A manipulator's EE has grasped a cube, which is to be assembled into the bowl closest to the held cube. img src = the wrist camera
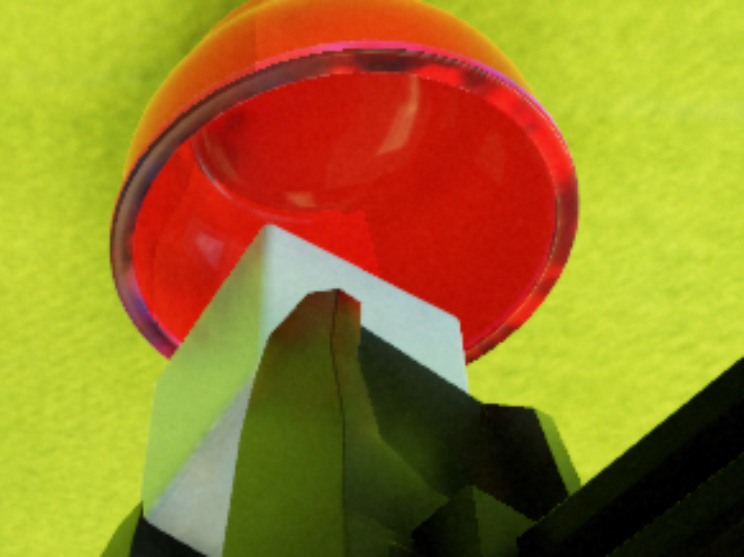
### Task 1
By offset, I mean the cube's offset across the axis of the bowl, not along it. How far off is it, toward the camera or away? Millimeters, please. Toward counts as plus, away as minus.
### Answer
-9 mm
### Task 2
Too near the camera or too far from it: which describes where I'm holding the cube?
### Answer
Too far from it.
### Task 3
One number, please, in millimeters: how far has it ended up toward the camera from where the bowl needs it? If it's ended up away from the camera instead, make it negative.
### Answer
-9 mm
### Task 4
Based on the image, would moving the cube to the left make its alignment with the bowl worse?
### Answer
Yes
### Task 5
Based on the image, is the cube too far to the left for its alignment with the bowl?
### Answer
Yes
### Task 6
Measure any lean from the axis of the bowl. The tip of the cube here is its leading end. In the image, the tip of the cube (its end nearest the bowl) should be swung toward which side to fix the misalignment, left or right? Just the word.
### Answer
left
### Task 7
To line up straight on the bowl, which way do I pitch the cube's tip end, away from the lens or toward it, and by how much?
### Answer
Toward the lens, 10°
